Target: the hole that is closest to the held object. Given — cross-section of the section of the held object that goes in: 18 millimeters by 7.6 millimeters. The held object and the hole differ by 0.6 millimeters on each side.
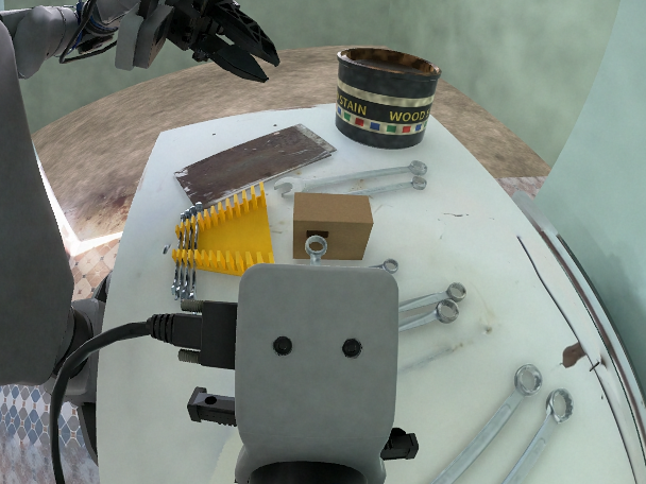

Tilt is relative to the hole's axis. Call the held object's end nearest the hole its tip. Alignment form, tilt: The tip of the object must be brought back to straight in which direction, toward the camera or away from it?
The tip must be brought back 7.8° away from the camera.
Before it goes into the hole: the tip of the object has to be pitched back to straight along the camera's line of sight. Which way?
Away from the lens
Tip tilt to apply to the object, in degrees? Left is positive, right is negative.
+3.6°
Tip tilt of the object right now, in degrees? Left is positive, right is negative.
-3.6°
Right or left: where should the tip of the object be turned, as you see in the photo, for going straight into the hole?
left
